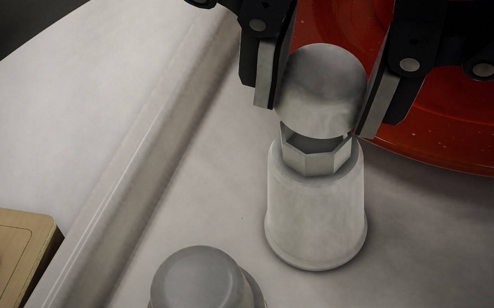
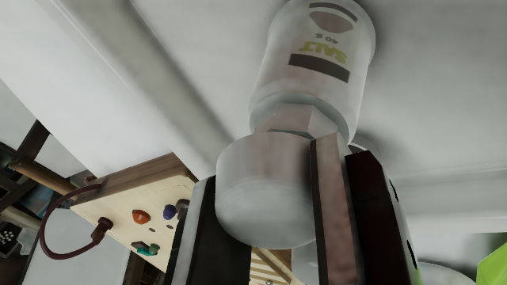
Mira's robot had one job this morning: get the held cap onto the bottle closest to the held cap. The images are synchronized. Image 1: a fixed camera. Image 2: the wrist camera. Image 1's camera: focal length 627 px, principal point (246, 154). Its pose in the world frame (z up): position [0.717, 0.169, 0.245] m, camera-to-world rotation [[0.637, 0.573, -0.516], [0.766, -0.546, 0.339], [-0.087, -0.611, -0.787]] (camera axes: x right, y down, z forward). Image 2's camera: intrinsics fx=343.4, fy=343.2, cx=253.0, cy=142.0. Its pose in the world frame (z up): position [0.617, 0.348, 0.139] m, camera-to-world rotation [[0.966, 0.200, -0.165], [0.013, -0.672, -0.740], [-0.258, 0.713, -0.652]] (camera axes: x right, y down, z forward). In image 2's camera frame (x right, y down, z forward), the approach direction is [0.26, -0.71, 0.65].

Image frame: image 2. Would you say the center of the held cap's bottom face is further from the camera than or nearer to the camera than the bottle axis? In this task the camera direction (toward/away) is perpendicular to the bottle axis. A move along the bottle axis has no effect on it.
nearer
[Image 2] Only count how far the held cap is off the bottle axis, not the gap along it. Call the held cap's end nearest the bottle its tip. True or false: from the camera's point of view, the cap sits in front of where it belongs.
True
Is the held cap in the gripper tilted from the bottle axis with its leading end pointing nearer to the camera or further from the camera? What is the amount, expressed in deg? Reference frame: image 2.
3° further
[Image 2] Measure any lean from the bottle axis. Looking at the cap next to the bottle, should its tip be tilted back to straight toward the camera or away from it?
Its tip should be tilted back toward the camera.
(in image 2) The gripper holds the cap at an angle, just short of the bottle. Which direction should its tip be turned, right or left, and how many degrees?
Right, 10 degrees
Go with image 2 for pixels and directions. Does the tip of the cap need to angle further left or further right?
Further right
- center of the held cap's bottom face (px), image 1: (318, 100)
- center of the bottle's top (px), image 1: (315, 129)
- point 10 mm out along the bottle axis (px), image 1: (315, 110)
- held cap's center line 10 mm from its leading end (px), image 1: (322, 82)
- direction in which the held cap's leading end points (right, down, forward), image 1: [-0.06, 0.52, 0.85]
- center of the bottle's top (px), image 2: (290, 159)
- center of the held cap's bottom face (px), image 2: (274, 174)
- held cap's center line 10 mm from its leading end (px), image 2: (273, 205)
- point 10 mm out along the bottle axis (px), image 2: (283, 186)
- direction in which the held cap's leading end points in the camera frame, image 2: [0.08, -0.71, 0.70]
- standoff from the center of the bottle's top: 10 mm
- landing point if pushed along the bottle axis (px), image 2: (282, 148)
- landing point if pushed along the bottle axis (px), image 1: (318, 118)
